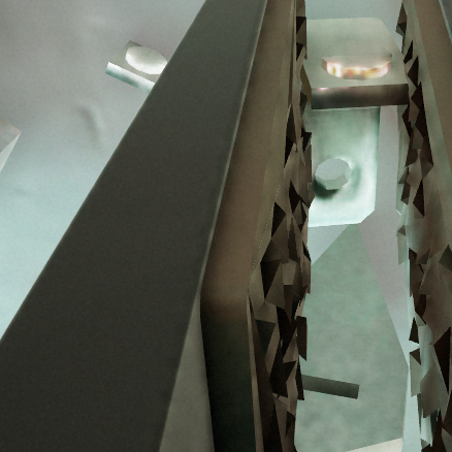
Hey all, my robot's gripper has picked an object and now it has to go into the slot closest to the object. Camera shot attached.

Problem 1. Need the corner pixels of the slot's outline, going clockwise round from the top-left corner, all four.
x=282, y=371, x=359, y=384, x=357, y=399, x=278, y=385
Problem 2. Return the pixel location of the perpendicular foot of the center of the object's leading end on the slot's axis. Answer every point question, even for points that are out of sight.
x=345, y=205
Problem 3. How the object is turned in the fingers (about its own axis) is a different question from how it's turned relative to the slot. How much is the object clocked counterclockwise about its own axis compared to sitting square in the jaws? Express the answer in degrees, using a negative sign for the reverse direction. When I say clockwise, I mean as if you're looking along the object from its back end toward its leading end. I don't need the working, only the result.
+10
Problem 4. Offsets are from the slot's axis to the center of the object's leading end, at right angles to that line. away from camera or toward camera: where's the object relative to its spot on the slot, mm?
toward camera, 3 mm
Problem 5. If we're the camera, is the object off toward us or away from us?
toward us
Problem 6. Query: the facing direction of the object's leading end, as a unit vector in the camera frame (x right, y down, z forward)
[-0.04, 0.88, 0.48]
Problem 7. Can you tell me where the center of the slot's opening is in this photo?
x=319, y=385
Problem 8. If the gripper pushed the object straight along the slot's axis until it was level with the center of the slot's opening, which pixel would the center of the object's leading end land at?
x=305, y=402
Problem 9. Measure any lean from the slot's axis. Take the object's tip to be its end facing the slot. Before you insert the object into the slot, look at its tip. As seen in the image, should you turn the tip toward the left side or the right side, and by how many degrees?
The left side, 5 degrees
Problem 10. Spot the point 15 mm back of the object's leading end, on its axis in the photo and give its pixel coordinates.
x=333, y=91
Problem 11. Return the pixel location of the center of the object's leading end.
x=330, y=220
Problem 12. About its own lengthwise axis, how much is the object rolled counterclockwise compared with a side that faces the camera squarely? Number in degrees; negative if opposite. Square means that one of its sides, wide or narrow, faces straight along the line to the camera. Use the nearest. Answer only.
+11
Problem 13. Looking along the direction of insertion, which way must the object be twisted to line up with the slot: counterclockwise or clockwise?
clockwise
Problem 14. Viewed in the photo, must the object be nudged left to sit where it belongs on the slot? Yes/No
No
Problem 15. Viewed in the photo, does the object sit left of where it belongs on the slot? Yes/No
Yes
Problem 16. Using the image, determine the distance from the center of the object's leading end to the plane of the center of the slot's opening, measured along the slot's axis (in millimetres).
26
